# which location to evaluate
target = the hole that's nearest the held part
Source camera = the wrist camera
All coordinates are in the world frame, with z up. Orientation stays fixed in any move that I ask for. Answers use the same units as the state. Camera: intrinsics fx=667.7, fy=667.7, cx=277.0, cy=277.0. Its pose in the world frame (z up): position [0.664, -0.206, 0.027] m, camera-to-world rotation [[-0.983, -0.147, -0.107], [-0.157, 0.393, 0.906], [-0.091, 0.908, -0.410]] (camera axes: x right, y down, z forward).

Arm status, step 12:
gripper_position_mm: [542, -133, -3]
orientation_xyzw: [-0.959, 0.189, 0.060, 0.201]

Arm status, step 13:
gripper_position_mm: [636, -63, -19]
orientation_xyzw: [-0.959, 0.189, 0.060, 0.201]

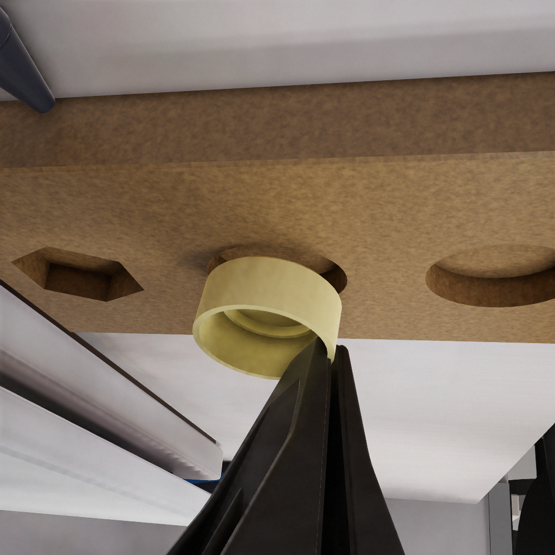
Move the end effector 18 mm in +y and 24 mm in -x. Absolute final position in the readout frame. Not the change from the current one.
[612, -45, -19]
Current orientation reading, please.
[-0.959, 0.189, 0.060, 0.201]
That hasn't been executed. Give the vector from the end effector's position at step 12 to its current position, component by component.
[94, 70, -16]
